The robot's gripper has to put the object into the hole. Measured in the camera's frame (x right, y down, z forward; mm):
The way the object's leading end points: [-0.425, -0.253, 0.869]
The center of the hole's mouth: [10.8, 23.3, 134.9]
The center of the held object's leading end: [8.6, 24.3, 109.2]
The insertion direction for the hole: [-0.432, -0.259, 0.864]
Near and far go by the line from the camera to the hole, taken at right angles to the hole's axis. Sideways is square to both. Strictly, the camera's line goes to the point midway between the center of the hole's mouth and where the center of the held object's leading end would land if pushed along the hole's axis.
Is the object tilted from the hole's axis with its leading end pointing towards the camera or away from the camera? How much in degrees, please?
away, 1 deg

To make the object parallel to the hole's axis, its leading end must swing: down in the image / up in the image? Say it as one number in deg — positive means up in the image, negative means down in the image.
0

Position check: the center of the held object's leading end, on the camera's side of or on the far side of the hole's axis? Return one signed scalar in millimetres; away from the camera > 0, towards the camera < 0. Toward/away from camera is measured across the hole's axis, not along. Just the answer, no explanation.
-13.5
